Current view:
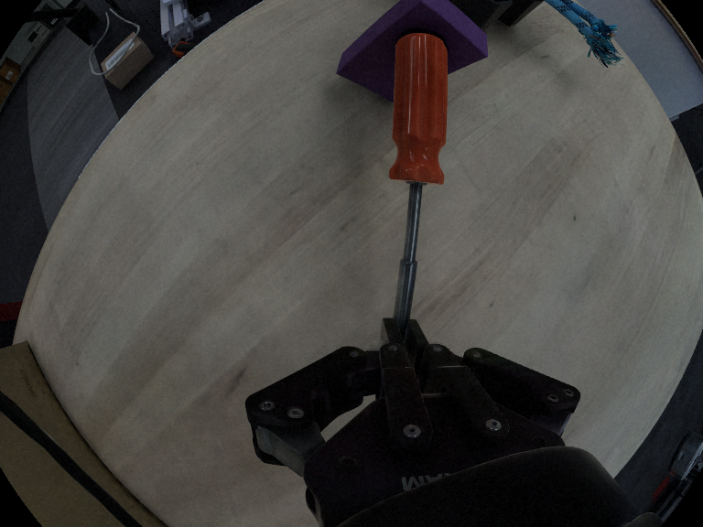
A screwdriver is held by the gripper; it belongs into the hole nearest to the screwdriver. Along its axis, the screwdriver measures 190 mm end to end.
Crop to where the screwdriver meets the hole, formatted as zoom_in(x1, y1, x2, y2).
zoom_in(280, 0, 580, 300)
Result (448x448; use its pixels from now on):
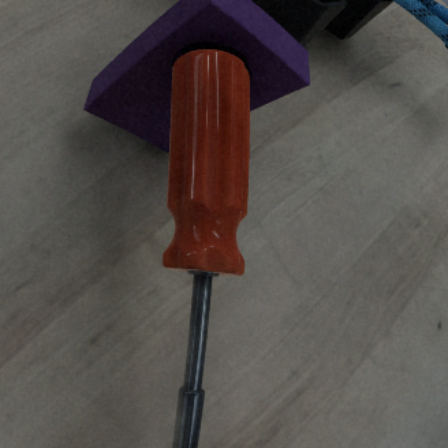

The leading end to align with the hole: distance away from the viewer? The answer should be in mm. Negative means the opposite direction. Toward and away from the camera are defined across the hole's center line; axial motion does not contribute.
+7.8

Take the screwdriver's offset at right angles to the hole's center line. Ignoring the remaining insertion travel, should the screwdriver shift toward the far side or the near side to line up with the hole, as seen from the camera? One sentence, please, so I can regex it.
It should shift toward the far side.

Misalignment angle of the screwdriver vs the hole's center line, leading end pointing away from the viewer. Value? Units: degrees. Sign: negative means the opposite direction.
-16

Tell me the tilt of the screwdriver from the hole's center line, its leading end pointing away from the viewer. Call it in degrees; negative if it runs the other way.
-16

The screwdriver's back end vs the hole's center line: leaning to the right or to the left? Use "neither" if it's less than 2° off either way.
Right

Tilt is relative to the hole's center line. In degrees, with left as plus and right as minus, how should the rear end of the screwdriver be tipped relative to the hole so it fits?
+6°
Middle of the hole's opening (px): (211, 69)
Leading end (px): (211, 62)
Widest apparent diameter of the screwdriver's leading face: 67 px
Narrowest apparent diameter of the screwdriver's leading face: 31 px
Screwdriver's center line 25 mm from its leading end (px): (210, 117)
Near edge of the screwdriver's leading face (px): (214, 46)
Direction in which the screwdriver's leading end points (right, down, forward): [0.06, -0.96, -0.26]
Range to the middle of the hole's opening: 18.7 cm
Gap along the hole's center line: 4.2 mm
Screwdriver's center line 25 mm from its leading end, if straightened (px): (205, 106)
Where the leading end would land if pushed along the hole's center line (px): (211, 56)
